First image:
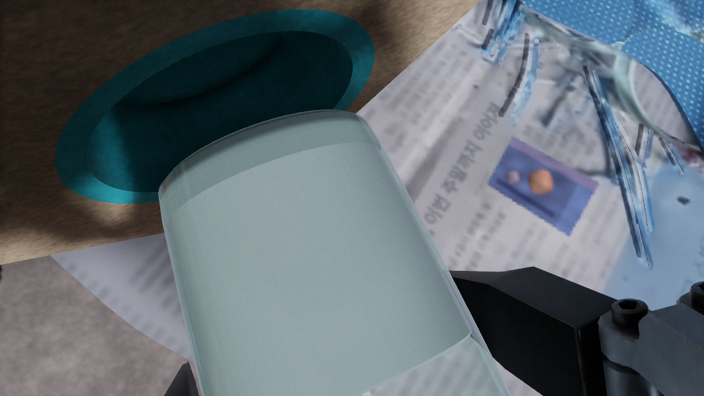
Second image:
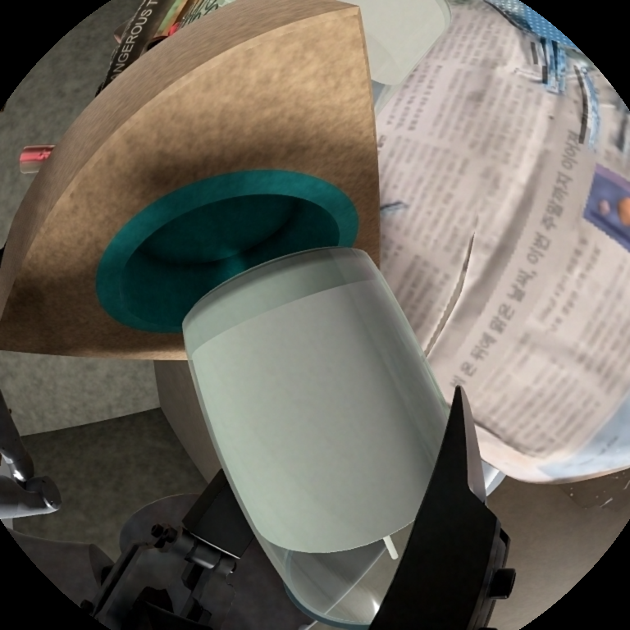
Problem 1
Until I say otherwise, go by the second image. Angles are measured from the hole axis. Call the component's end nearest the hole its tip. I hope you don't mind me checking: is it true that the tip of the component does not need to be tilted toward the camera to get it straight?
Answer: Yes
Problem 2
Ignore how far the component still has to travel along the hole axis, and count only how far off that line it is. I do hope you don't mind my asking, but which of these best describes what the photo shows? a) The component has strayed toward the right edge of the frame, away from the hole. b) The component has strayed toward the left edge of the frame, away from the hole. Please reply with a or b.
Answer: a
